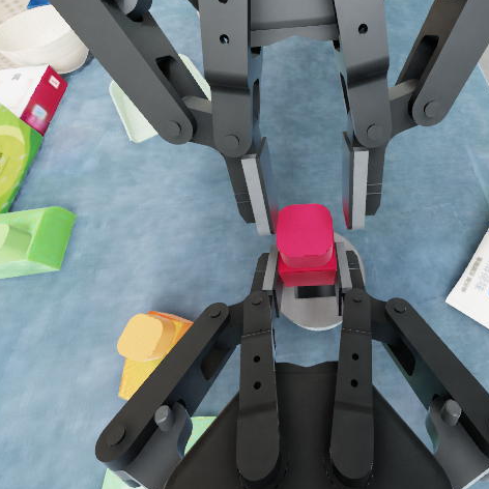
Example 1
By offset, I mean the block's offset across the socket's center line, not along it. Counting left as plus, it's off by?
4.3 mm
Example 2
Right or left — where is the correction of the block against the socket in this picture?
Right
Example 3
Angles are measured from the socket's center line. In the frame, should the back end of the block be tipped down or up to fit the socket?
down
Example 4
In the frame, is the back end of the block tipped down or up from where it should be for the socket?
up
